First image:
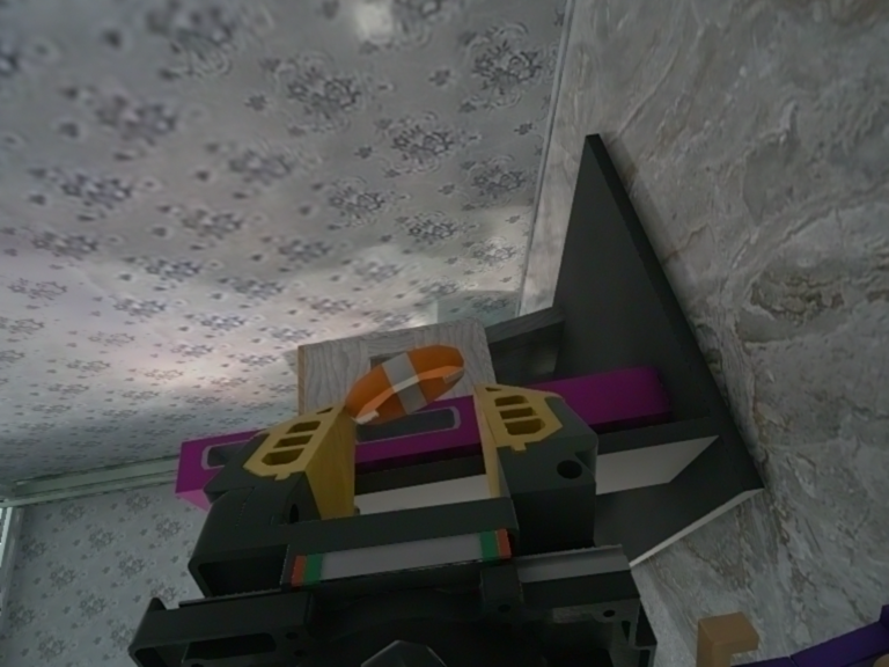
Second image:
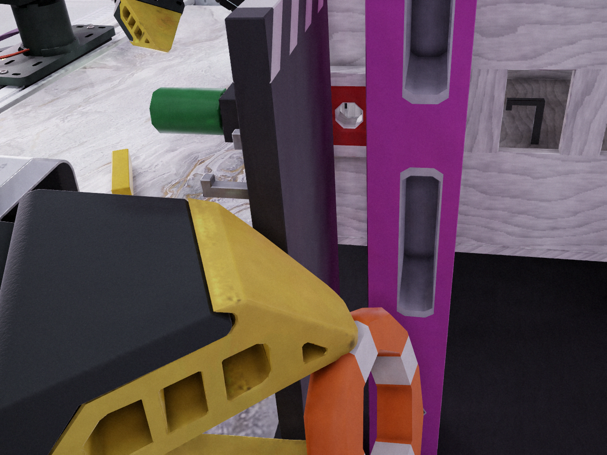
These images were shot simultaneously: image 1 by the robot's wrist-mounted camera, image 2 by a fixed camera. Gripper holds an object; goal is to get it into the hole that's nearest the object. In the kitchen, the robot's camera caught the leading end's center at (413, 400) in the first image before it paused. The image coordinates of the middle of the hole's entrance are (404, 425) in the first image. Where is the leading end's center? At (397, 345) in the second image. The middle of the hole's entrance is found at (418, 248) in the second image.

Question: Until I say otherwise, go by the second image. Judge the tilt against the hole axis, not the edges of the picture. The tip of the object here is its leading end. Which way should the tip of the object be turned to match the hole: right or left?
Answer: Left

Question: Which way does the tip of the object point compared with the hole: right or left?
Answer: Right

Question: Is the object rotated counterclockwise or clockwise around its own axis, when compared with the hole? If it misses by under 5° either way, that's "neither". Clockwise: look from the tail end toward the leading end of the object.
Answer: counterclockwise

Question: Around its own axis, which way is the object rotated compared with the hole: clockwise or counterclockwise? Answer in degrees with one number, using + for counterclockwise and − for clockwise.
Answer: 17

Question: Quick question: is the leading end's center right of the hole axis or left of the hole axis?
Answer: left

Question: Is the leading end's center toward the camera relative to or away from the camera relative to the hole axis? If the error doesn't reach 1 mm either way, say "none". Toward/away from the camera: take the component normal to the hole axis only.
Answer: away

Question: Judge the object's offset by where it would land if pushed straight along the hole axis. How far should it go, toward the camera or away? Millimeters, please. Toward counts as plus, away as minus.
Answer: +7.4 mm

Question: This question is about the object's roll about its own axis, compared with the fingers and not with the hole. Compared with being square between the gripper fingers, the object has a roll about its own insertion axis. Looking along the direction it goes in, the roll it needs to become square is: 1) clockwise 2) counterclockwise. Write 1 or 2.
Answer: 1

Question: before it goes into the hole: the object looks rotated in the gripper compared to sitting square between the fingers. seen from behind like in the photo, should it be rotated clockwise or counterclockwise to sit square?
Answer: clockwise

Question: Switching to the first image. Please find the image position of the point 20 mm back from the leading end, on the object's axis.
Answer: (407, 388)

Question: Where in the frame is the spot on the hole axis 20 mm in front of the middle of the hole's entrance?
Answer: (399, 407)

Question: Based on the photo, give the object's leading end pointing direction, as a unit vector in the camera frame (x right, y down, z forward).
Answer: [0.05, 0.36, 0.93]

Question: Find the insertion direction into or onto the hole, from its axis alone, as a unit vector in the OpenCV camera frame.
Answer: [0.07, 0.53, 0.84]

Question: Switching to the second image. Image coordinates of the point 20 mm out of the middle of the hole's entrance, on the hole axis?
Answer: (415, 293)

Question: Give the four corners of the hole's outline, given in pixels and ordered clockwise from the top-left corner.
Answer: (402, 175), (441, 176), (432, 312), (398, 309)

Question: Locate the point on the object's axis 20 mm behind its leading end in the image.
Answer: (374, 404)

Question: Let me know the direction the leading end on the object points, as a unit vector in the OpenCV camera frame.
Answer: [0.38, -0.52, 0.76]

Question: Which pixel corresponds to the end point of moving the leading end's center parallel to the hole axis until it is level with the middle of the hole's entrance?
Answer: (404, 267)

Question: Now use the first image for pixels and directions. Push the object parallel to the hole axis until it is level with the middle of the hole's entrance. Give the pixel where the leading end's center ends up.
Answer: (421, 429)

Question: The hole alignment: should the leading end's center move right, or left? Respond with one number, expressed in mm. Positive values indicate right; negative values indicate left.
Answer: -6.6

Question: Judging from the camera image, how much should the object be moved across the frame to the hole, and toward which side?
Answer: 6.6 mm toward the left
